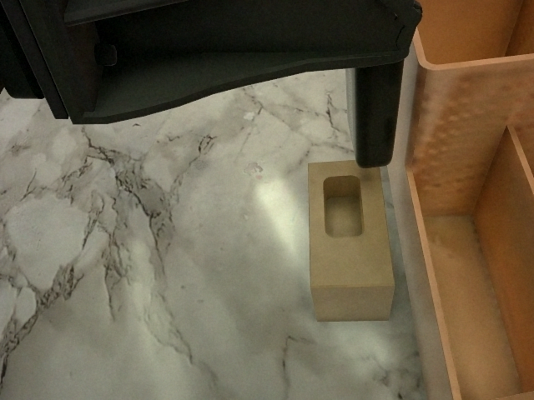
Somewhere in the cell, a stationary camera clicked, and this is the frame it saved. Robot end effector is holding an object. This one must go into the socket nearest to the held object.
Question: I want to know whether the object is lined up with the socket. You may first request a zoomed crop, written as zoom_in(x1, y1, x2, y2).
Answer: zoom_in(250, 50, 500, 300)
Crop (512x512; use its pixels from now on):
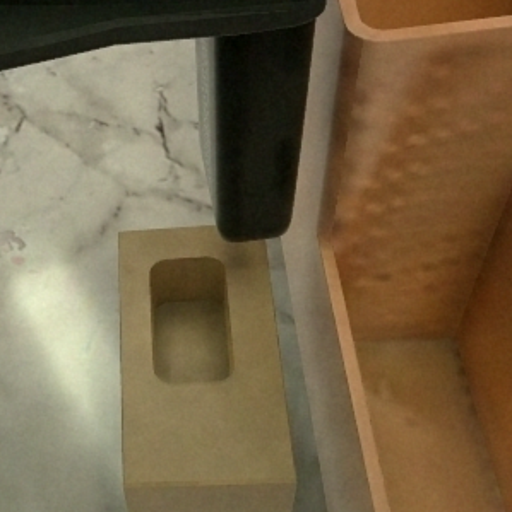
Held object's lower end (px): (243, 191)
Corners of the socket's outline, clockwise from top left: (148, 260), (224, 255), (236, 380), (153, 384)
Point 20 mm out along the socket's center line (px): (187, 252)
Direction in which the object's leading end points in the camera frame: [0.16, 0.56, 0.81]
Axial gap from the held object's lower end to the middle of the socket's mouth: 17.4 mm
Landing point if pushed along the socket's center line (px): (241, 251)
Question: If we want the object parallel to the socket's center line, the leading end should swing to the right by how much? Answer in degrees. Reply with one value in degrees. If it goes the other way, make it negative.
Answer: 0
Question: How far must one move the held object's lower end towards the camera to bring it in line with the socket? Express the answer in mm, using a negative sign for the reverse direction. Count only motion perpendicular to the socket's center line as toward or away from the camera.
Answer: 15.0
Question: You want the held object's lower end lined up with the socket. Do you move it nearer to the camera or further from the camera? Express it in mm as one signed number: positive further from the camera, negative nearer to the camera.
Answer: -15.0
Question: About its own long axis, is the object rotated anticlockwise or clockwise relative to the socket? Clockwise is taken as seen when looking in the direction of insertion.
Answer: Anticlockwise
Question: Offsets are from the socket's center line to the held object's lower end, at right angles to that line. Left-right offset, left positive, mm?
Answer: -9.3 mm
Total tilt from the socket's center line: 1°
